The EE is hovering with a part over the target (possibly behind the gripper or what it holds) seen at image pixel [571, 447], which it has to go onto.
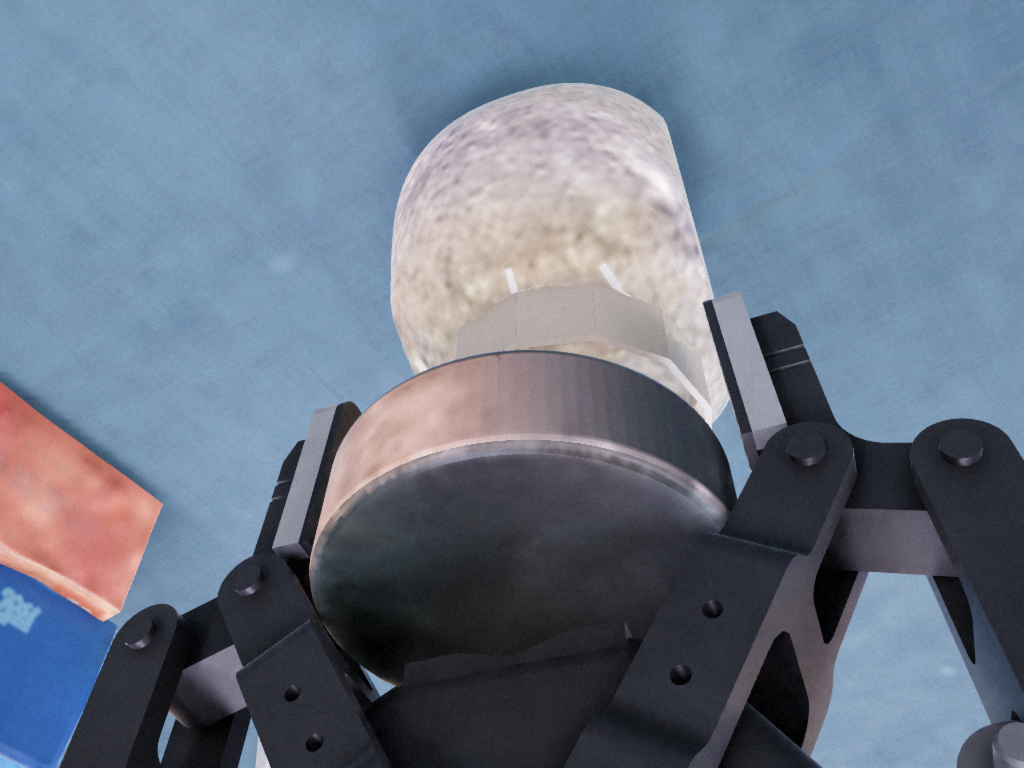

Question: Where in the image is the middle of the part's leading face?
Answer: [530, 502]
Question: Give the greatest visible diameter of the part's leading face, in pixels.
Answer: 399
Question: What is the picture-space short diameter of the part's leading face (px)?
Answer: 275
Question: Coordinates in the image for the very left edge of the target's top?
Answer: [430, 449]
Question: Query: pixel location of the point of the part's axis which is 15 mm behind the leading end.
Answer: [529, 575]
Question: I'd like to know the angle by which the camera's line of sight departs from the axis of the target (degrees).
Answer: 44
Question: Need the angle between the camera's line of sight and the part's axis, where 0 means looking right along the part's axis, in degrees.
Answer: 47
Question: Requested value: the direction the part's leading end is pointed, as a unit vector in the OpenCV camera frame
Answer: [0.02, -0.64, 0.77]
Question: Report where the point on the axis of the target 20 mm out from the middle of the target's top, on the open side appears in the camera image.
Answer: [574, 521]
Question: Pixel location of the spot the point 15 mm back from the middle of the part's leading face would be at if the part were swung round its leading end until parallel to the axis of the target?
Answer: [529, 575]
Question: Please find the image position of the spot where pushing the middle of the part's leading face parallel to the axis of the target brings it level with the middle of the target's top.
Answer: [531, 376]
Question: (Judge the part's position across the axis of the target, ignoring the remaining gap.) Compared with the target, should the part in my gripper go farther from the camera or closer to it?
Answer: It should go farther from the camera.
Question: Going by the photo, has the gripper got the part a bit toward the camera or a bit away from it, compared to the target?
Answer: A bit toward the camera, 19.4 mm.
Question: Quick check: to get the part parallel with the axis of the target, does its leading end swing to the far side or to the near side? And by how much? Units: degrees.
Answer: 1° to the near side
